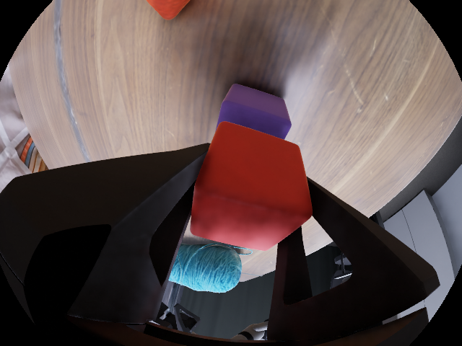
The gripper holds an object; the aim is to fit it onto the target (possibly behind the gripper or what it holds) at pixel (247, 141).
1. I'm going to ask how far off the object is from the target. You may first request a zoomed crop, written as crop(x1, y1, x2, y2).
crop(130, 90, 360, 320)
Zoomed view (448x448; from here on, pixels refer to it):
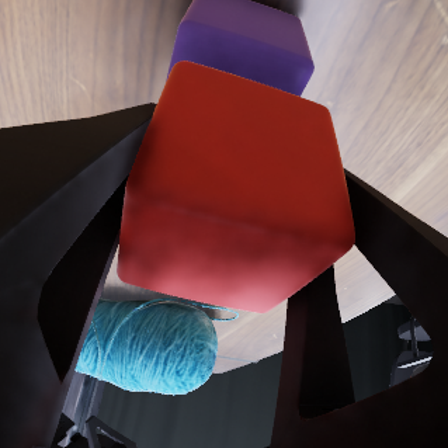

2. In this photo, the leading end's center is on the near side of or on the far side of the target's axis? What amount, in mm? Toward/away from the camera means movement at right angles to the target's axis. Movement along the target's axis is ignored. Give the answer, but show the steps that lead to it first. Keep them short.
Leading end at (232, 137), target at (229, 100)
Gap along the axis ≈ 14.1 mm
Pushed straight on, it lands at (236, 108)
Its miss has a component of 6.8 px to the far side
Scale that way ≈ 2.6 px/mm
Offset = 6.8 / 2.6 = 2.6 mm
So: Far side, 2.6 mm

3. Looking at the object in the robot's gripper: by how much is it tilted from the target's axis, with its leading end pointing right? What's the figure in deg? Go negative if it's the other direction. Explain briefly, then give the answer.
Leading end at (232, 137)
30 mm back along its center line: (222, 226)
If it were straight, that would be at (221, 225)
The difference has a component of 1.1 px right
At about 4.51 px/mm, that's 1.1 / 4.51 = 0.2 mm
Its rear end leans asin(0.2 / 30) = 0° that way
So: 0

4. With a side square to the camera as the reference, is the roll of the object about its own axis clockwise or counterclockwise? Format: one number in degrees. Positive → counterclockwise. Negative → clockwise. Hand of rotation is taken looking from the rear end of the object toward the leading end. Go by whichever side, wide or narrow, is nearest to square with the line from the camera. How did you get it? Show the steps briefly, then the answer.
Across its leading end, its midline runs from (163, 117) to (297, 157)
Square to the camera, that would run from (162, 130) to (303, 145)
So it's rolled about 14° clockwise
So: -14
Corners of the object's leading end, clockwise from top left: (178, 54), (330, 105), (270, 197), (152, 164)
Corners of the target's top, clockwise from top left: (179, 24), (316, 68), (266, 161), (156, 129)
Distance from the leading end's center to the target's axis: 3.5 mm
